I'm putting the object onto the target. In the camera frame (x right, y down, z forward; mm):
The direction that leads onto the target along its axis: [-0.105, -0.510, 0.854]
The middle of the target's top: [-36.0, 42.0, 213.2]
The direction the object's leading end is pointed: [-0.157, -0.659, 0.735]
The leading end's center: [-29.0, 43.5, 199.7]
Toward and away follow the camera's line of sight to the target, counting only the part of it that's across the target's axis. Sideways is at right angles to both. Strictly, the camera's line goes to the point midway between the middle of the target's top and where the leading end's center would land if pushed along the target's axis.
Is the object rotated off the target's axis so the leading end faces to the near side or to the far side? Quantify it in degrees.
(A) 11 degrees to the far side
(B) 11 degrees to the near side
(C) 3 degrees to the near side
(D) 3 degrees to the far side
B
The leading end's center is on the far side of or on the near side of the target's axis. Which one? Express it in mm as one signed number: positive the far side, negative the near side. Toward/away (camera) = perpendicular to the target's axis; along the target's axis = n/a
-6.3
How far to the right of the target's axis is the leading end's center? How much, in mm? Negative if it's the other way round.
+5.0
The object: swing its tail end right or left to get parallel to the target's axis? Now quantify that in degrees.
left, 4 degrees
